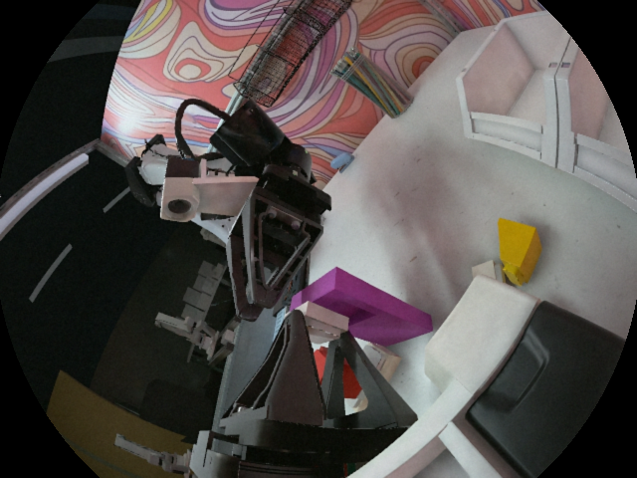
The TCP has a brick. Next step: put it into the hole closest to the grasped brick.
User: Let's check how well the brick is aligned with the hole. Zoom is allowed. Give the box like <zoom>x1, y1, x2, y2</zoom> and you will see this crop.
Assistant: <zoom>210, 180, 440, 410</zoom>
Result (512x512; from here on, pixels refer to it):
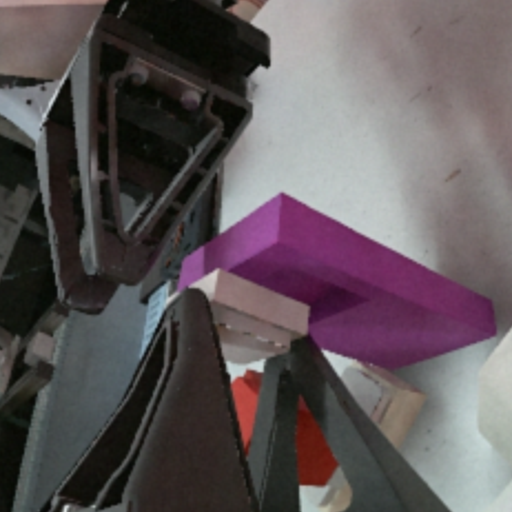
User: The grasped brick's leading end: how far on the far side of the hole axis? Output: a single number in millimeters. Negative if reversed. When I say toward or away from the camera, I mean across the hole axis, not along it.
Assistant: -4
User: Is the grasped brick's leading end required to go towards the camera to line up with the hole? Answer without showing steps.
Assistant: no
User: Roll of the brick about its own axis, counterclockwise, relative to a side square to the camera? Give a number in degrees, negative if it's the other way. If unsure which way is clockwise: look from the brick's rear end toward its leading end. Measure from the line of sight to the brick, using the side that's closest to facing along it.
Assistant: -30
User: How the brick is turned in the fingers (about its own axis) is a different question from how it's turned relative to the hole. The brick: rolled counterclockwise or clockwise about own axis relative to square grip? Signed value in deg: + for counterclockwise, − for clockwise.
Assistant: -1
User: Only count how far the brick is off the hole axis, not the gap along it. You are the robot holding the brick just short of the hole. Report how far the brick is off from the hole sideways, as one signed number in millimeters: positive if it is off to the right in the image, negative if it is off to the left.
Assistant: -18 mm
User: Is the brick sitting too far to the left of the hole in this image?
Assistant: Yes
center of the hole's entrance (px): [296, 300]
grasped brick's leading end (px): [235, 303]
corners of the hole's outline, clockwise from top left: [223, 298], [289, 265], [371, 299], [301, 327]
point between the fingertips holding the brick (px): [240, 318]
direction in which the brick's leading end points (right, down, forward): [0.14, -0.71, 0.69]
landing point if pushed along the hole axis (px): [237, 289]
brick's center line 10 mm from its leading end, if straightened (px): [231, 333]
